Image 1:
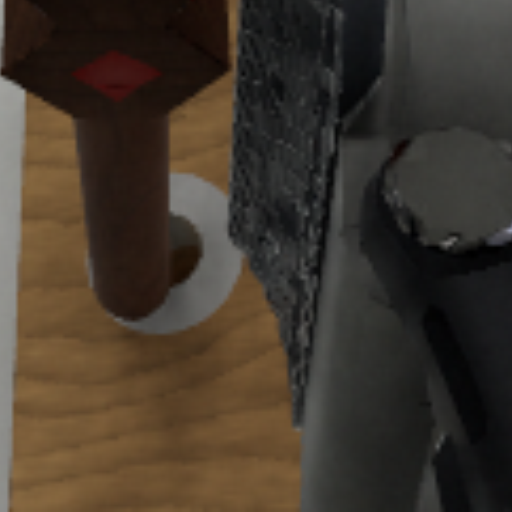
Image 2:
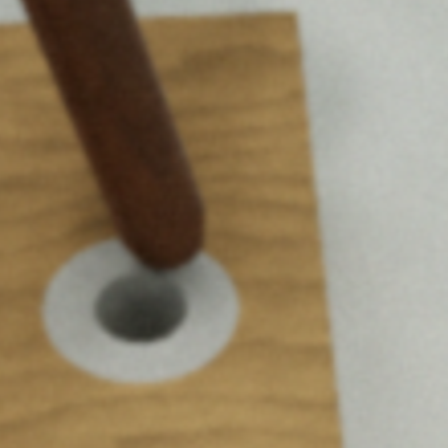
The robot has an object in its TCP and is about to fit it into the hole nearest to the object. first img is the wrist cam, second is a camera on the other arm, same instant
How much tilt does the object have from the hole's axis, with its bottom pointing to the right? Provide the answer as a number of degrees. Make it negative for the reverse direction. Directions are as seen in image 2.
+15
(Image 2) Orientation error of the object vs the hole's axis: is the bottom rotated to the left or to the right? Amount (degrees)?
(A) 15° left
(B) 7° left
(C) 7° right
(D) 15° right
D
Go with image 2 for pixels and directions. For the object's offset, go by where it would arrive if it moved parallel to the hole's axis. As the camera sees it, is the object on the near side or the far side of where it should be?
the far side
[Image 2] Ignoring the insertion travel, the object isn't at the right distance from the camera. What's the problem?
It's too far from the camera.
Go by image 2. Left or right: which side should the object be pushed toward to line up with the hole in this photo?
left
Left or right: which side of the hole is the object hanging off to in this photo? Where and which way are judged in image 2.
right
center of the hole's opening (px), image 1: [164, 250]
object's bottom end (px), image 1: [131, 290]
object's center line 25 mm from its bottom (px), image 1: [127, 220]
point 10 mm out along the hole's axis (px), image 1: [145, 224]
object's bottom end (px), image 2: [171, 245]
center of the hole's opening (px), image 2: [140, 308]
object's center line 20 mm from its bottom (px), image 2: [121, 118]
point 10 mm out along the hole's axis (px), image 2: [138, 246]
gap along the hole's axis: 3.4 mm
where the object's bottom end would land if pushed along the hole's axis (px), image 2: [171, 266]
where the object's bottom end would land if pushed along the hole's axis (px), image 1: [138, 299]
